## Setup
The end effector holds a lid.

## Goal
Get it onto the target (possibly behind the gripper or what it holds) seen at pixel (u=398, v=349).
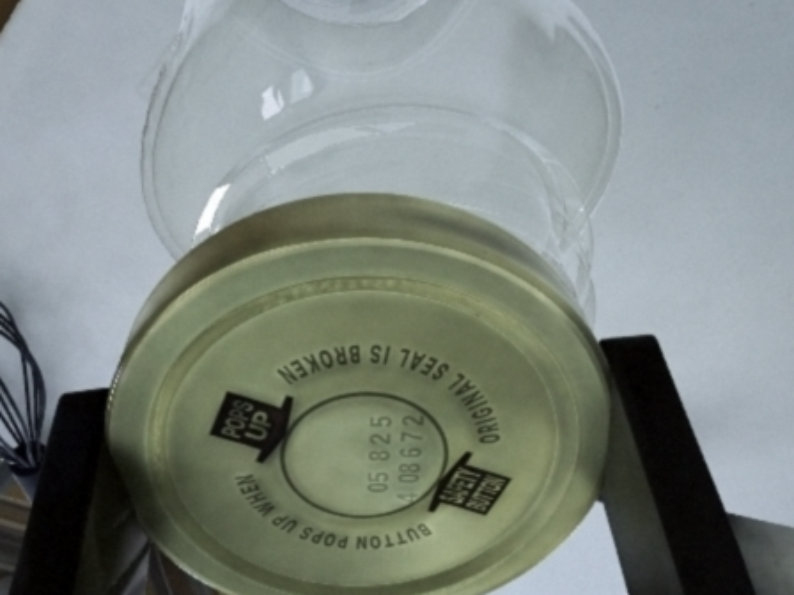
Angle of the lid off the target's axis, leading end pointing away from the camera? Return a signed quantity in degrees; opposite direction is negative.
+16
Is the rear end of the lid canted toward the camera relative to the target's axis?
Yes
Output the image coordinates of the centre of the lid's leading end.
[359, 409]
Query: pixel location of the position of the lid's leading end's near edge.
[335, 191]
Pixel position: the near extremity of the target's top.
[389, 195]
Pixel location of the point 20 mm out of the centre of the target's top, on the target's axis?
[411, 467]
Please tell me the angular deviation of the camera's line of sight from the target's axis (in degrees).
51°
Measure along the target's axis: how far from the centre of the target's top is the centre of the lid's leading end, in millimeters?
10.3 mm
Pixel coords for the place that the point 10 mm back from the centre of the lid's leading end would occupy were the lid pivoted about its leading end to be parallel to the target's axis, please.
[363, 472]
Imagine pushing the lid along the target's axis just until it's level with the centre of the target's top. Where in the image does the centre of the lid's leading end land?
[355, 352]
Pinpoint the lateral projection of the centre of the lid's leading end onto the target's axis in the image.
[404, 406]
